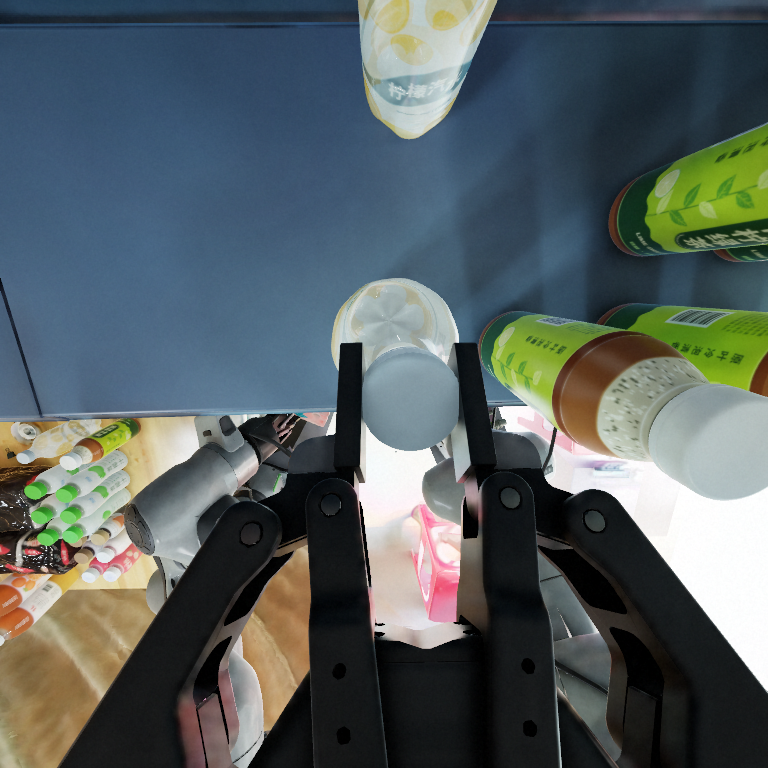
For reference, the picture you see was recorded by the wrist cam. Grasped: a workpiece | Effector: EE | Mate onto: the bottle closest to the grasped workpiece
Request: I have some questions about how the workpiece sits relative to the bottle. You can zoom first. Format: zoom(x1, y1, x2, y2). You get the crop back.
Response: zoom(330, 300, 470, 440)
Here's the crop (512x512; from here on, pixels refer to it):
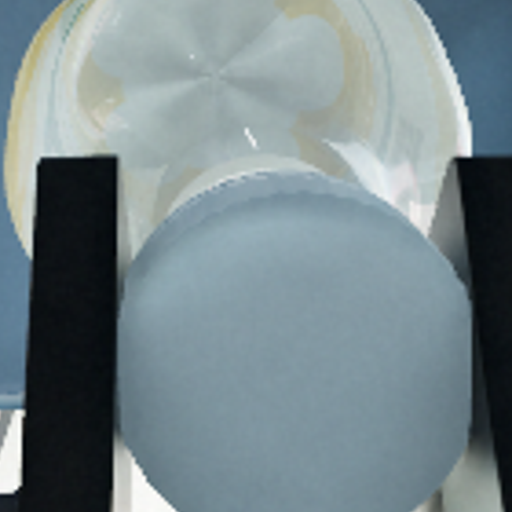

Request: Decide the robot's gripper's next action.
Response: Swing the workpiece's tail end 5 deg away from the camera, pivoting on its leading end. Move the workpiece 2.9 mm towards the camera. Then push it straight on.

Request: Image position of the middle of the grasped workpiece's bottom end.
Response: (283, 337)

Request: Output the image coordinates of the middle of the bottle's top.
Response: (270, 293)

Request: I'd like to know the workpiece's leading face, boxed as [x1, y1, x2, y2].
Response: [114, 169, 451, 497]

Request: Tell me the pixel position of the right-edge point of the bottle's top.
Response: (404, 262)

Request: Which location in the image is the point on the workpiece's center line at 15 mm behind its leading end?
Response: (300, 383)

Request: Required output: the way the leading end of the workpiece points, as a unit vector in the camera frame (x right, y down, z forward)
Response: [-0.02, -0.21, 0.98]

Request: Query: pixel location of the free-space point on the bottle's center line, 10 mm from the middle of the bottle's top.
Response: (278, 326)

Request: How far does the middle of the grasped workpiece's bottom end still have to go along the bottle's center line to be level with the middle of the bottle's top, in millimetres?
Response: 4.6 mm

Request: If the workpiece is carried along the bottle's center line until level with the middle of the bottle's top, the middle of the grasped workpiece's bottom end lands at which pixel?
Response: (279, 322)

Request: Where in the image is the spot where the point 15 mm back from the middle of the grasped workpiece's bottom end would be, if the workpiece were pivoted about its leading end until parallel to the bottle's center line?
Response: (297, 398)
